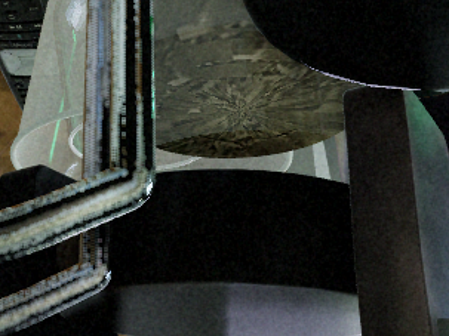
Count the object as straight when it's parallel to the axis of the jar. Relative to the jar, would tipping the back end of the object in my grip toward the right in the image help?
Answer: Yes
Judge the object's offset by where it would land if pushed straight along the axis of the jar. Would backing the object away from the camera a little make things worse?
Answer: No
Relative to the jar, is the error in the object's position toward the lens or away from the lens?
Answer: Toward the lens
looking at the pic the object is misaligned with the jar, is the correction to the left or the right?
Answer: to the right
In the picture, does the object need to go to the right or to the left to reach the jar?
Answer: It needs to go to the right.
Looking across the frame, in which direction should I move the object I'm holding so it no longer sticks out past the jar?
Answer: To the right.
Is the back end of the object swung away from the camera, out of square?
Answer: Yes
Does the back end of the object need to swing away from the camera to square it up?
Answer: No
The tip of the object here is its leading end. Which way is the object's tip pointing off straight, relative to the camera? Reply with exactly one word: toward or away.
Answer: toward
